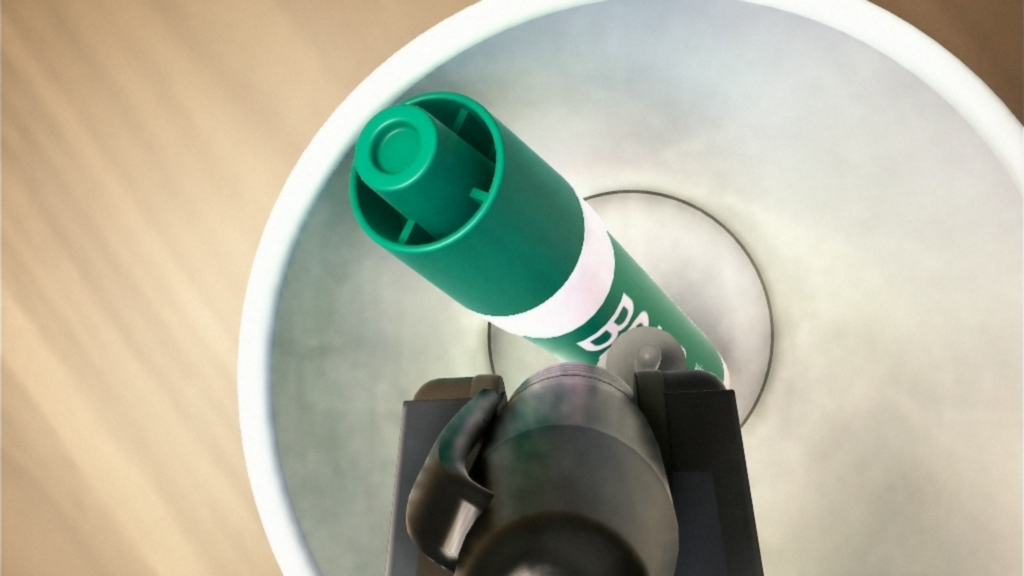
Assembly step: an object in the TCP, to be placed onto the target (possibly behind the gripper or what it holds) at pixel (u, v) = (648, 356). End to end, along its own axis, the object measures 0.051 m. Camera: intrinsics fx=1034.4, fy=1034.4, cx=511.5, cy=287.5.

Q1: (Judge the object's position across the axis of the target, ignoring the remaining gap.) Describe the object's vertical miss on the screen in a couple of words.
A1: Too far down
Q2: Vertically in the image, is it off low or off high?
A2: Low
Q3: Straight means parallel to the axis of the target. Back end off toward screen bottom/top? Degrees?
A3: Toward screen top, 2°
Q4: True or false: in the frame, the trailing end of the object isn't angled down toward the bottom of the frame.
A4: True
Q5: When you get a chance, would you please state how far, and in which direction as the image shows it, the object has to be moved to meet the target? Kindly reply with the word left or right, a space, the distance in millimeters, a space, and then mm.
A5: right 7.2 mm
